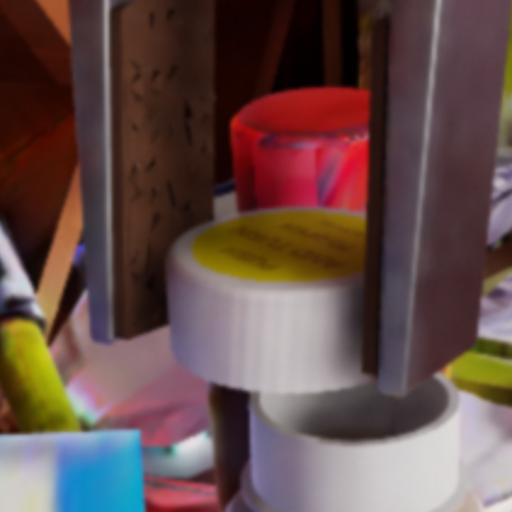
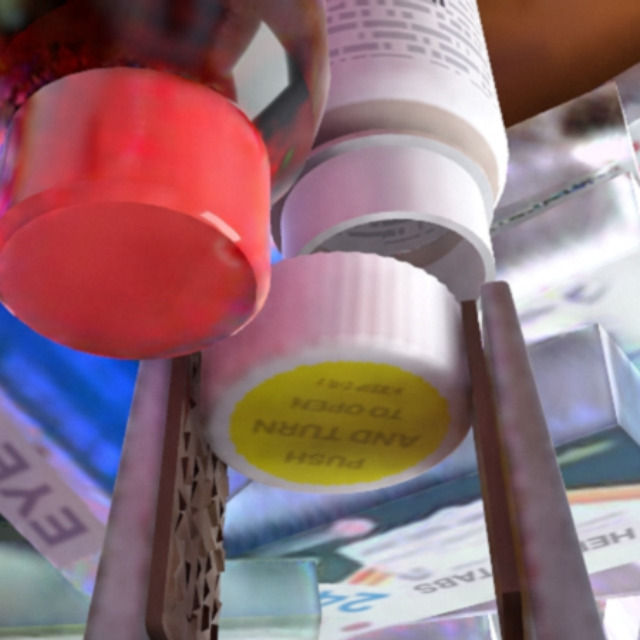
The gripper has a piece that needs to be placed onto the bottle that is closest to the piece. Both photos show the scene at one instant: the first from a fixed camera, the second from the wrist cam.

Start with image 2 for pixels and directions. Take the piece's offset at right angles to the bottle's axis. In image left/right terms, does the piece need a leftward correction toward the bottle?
No
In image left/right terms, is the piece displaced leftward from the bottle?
Yes
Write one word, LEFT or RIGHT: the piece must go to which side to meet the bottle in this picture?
RIGHT
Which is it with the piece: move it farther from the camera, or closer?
Move it closer to the camera, 1.4 mm.
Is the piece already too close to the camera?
No
